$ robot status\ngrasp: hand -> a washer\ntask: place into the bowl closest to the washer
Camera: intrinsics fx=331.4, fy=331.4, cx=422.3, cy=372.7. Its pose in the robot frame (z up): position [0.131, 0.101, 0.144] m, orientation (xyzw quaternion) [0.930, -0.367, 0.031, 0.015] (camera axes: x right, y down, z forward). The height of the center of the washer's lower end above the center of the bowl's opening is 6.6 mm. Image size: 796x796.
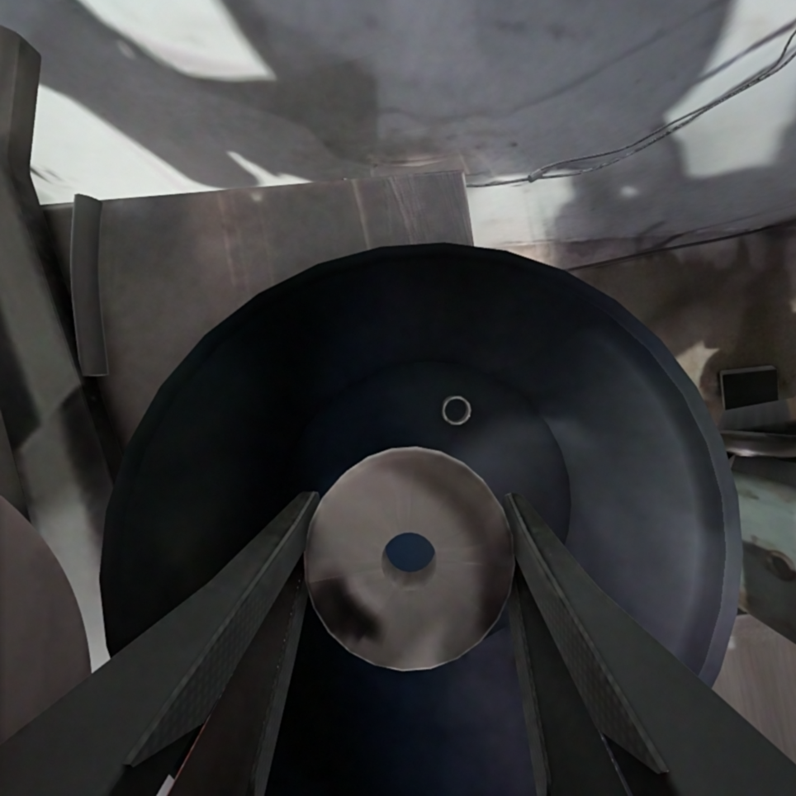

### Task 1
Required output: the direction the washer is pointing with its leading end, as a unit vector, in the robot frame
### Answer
[-0.01, -0.11, -0.99]

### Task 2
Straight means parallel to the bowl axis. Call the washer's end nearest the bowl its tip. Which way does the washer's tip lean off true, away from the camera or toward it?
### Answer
Away

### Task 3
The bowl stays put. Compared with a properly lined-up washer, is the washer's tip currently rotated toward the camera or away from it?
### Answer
The tip is rotated 6° away from the camera.

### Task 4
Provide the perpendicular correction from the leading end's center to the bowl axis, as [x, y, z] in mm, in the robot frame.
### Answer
[1.0, -14.1, 0.0]

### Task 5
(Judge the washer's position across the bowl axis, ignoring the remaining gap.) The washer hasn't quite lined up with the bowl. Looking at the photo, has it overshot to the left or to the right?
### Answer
It has overshot to the left.

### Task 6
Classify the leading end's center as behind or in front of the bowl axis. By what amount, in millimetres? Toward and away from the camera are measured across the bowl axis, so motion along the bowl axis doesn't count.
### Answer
in front, 11.1 mm

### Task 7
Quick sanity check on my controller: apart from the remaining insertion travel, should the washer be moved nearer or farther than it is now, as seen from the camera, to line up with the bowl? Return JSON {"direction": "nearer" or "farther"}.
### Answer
{"direction": "farther"}

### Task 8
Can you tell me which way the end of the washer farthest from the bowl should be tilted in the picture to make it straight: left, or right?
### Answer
Right

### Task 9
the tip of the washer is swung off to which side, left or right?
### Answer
right

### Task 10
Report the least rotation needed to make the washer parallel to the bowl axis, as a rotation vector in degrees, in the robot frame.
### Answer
[6, -1, 0]

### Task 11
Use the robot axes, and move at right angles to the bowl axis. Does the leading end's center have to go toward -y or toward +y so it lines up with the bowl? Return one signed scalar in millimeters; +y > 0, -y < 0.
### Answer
-14.1
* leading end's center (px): (410, 545)
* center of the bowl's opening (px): (444, 565)
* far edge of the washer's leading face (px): (425, 648)
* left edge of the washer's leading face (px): (313, 561)
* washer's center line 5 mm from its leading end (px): (409, 554)
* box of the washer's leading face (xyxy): [312, 446, 508, 649]
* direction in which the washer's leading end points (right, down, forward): [0.00, 0.09, 1.00]
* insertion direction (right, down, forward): [-0.07, -0.01, 1.00]
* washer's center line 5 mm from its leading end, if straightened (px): (411, 555)
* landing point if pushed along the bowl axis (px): (409, 534)
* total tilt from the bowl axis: 6°
